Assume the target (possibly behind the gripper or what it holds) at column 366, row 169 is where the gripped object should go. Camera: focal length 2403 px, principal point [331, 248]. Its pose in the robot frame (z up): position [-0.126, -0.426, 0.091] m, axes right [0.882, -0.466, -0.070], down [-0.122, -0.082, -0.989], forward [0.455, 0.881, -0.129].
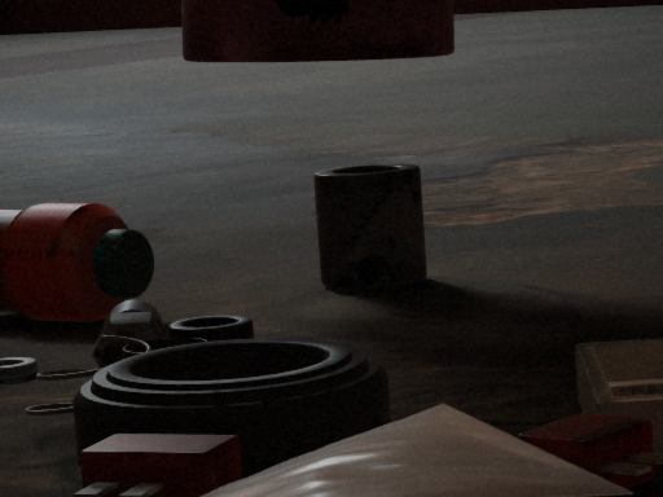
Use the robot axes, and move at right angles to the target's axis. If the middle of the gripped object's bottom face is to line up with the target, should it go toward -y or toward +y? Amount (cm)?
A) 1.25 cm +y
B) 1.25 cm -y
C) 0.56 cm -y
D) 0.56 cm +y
C

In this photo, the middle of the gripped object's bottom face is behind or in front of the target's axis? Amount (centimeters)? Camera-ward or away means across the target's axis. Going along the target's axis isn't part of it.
Unclear from this view: somewhere between 1.00 cm in front and 0.50 cm behind. A closer look or another angle would help.

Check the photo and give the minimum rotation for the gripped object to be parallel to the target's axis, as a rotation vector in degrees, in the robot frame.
[0, -3, 0]

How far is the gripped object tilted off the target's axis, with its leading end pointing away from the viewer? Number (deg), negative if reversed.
-1

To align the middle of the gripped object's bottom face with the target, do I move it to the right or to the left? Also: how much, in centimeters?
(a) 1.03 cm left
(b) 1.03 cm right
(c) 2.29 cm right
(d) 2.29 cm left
b

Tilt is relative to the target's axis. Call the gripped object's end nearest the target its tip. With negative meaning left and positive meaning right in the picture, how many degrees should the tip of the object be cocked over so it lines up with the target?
3°

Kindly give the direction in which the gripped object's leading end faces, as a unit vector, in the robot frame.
[-0.05, 0.00, -1.00]

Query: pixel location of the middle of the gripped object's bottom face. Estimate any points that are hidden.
[318, 57]

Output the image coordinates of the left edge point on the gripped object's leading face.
[183, 60]

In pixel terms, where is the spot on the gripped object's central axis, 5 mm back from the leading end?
[318, 38]

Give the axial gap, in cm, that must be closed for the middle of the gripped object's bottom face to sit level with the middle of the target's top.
2.97 cm

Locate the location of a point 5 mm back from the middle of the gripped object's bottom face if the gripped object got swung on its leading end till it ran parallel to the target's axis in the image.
[317, 38]

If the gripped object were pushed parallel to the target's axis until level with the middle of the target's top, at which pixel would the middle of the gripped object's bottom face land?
[326, 171]

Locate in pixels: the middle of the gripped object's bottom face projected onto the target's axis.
[358, 54]
